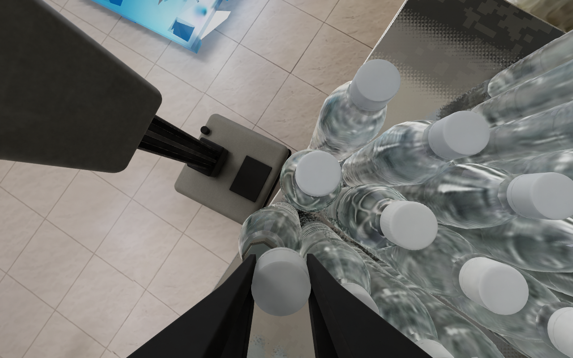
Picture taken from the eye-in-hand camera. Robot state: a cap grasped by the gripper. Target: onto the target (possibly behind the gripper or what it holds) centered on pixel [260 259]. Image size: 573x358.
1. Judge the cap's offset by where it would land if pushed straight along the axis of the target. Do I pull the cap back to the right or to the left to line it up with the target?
left

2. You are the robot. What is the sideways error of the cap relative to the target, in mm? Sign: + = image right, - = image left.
+13.6 mm

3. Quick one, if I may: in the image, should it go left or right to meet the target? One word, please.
left

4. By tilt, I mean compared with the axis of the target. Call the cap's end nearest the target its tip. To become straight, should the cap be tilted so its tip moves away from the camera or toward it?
It should be tilted so its tip moves away from the camera.

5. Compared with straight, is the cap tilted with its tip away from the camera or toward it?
It's tilted with its tip toward the camera.

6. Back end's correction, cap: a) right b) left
b
